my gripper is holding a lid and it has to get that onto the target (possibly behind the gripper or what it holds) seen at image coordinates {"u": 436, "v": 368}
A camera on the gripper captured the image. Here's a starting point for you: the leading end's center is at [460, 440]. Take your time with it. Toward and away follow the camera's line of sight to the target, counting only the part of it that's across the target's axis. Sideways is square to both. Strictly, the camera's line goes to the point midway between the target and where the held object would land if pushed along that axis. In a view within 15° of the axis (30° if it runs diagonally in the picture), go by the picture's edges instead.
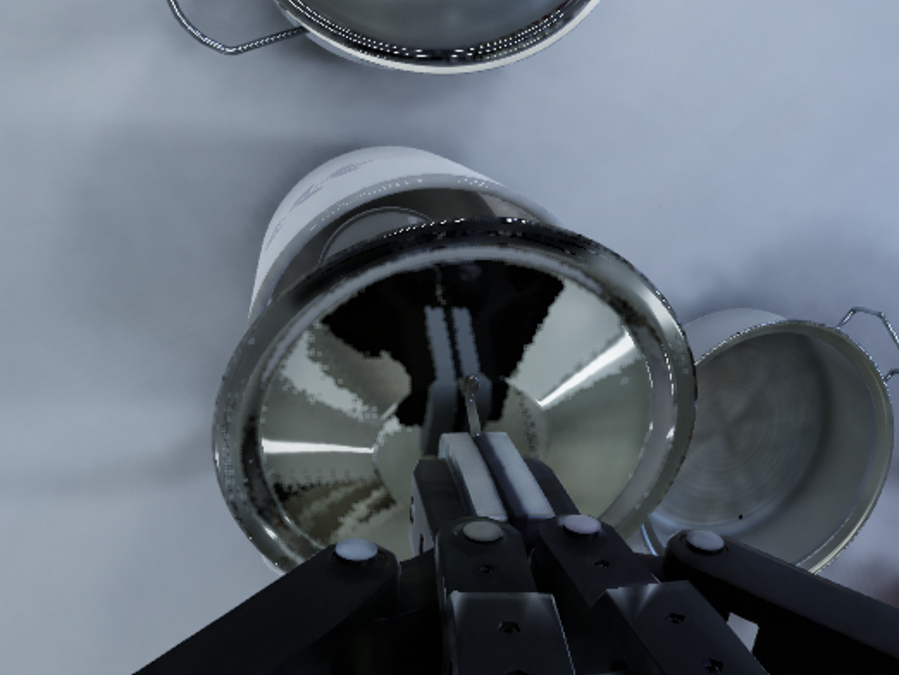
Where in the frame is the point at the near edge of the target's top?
[350, 193]
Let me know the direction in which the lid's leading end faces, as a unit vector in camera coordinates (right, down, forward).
[0.00, -0.64, 0.77]
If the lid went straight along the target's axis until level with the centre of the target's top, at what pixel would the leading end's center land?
[451, 419]
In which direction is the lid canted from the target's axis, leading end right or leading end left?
Right
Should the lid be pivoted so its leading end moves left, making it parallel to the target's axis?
Yes
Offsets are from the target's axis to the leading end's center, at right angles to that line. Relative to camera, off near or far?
Far
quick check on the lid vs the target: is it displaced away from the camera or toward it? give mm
away from the camera, 12 mm
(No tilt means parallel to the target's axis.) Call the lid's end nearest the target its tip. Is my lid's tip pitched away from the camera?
No.
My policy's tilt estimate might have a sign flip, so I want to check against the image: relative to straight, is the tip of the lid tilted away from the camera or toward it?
The tip is tilted toward the camera.
